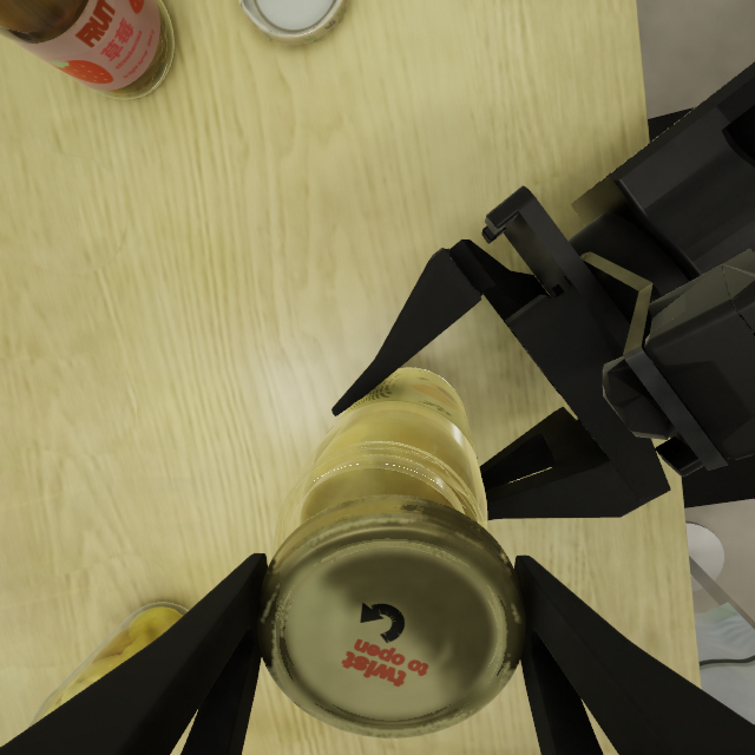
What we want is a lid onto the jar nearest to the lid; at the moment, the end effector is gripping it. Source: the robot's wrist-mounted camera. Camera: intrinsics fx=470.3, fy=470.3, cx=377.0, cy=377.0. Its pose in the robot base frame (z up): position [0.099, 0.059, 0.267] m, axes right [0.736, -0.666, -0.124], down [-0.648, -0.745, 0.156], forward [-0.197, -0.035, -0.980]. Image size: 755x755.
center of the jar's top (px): [376, 563]
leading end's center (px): [390, 608]
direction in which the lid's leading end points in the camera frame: [0.01, -0.26, 0.96]
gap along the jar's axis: 7.0 mm
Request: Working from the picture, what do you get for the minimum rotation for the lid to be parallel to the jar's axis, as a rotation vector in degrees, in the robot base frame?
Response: [-9, -1, 0]
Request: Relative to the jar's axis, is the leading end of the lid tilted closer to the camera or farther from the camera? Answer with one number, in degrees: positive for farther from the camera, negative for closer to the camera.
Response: -5.1
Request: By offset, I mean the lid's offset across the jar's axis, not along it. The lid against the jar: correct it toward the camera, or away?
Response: toward the camera
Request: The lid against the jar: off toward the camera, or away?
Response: away
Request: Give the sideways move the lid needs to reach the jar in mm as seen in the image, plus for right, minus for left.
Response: -4.9 mm
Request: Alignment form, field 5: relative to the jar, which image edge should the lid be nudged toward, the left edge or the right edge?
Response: Left edge
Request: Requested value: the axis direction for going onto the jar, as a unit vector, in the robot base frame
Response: [0.00, 0.00, -1.00]
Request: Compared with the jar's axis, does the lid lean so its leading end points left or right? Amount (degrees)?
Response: 7.4° left
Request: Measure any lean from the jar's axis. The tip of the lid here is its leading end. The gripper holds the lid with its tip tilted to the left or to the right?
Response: The tip is tilted to the left.
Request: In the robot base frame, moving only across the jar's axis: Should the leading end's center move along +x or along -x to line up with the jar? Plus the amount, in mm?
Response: 1.4 mm +x
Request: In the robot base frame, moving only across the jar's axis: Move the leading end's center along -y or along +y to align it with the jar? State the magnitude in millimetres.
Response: 7.3 mm +y
